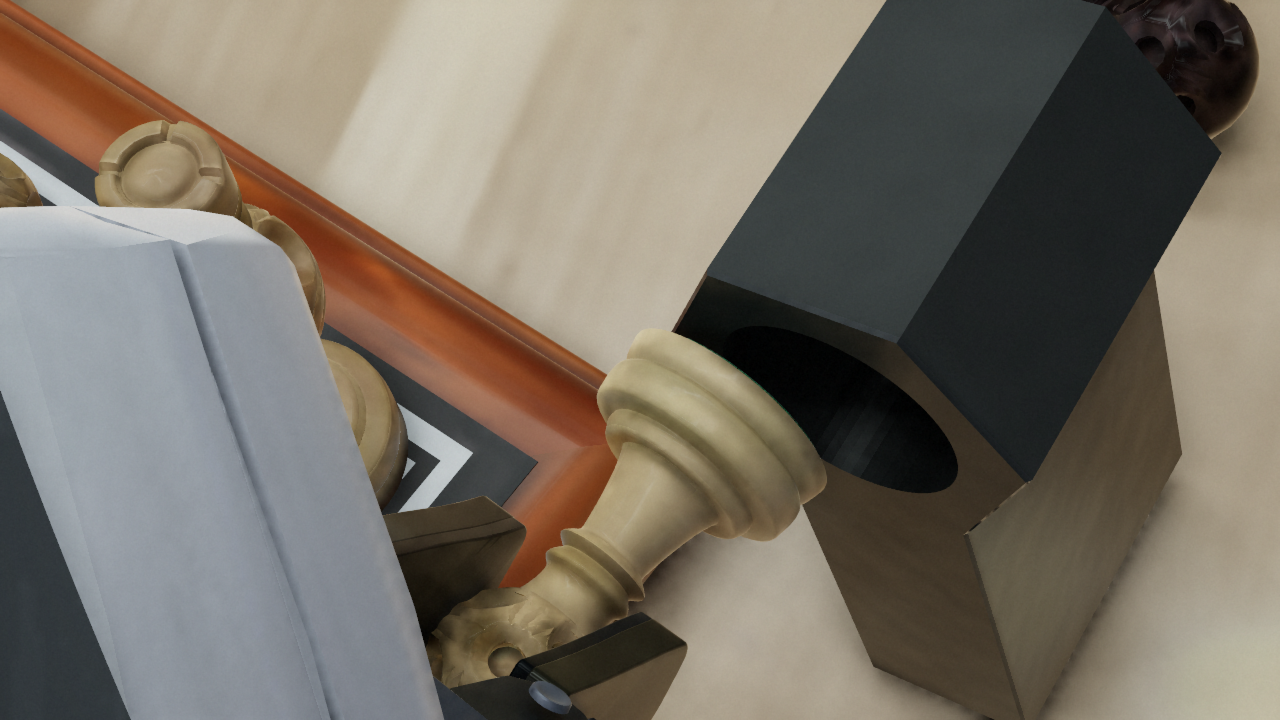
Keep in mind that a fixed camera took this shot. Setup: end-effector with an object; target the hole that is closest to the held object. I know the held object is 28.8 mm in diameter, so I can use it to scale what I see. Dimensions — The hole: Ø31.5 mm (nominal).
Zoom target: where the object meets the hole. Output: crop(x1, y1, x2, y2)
crop(450, 130, 1040, 720)
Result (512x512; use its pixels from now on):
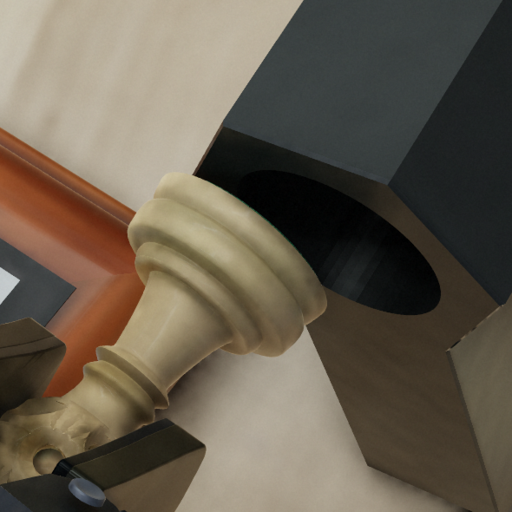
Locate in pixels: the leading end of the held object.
(245, 242)
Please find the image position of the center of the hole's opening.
(337, 244)
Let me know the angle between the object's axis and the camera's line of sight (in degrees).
72
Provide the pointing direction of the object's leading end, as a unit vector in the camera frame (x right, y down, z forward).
[0.62, -0.73, 0.29]
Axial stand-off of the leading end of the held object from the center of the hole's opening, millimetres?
4.7 mm
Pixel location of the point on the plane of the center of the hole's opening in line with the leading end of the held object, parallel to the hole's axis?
(262, 215)
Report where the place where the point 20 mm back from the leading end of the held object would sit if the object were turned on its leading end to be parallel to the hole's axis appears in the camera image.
(169, 358)
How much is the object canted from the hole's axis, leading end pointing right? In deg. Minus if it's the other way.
7
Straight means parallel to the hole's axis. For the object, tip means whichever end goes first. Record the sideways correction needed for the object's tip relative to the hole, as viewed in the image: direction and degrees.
Left, 7°
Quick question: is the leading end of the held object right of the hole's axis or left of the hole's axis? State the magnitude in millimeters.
10.7 mm left
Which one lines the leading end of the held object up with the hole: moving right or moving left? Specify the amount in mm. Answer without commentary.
10.7 mm right
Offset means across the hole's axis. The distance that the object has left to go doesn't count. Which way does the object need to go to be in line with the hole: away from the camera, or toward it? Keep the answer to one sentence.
It needs to go toward the camera.
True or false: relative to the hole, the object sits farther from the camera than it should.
True
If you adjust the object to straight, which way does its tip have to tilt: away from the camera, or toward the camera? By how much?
Away from the camera, 4 degrees
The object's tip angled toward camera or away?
toward
